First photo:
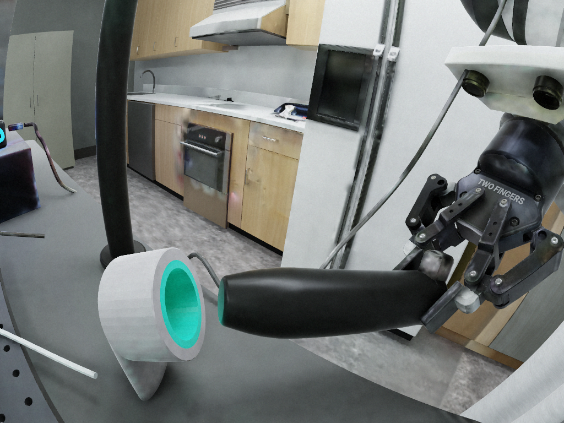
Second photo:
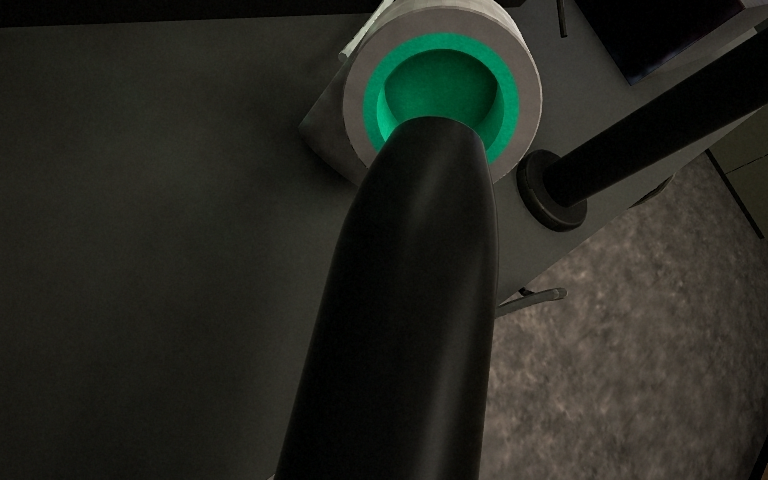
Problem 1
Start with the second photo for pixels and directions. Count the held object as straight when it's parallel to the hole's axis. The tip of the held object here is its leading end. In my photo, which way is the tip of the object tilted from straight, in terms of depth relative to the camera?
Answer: Toward the camera
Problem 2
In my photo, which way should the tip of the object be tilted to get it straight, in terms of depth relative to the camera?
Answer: Away from the camera
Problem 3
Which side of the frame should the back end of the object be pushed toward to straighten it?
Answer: Right
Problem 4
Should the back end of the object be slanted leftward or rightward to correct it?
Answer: It should be slanted rightward.
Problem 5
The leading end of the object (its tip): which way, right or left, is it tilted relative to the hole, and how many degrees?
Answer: Right, 7°
